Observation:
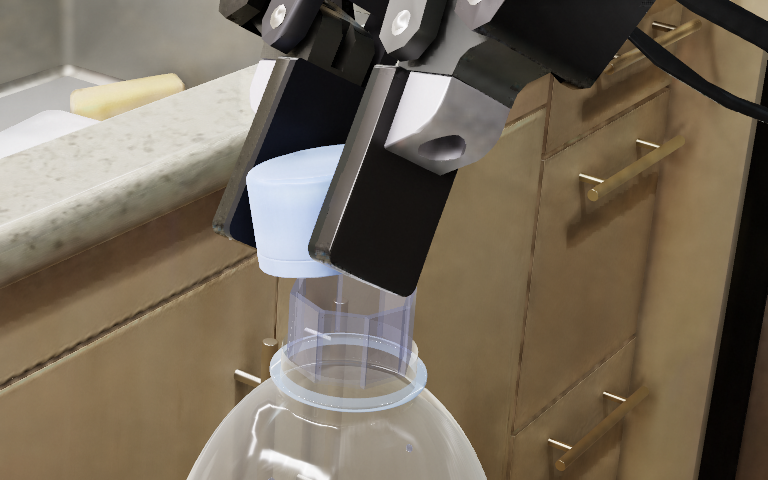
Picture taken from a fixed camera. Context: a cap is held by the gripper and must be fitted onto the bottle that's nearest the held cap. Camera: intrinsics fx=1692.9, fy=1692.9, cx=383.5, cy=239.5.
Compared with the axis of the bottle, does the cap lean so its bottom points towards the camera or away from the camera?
Towards
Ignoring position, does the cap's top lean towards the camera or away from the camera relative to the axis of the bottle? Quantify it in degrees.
Away, 9°
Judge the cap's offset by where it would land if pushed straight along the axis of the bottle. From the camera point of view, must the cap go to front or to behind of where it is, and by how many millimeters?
To front, 5 mm
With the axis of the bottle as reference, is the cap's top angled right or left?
Left
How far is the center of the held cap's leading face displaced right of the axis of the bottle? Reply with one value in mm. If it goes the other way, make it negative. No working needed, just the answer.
-4
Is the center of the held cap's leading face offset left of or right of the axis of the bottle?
Left
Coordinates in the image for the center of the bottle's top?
(354, 289)
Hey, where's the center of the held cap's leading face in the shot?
(337, 254)
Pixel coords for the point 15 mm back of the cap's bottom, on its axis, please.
(324, 179)
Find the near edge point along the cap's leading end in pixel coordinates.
(332, 276)
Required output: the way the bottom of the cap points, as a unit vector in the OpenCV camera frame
[0.15, 0.96, 0.25]
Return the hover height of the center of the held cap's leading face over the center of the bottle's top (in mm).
5 mm
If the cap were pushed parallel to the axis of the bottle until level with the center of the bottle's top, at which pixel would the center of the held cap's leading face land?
(335, 277)
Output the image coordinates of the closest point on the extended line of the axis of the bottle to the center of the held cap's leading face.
(355, 266)
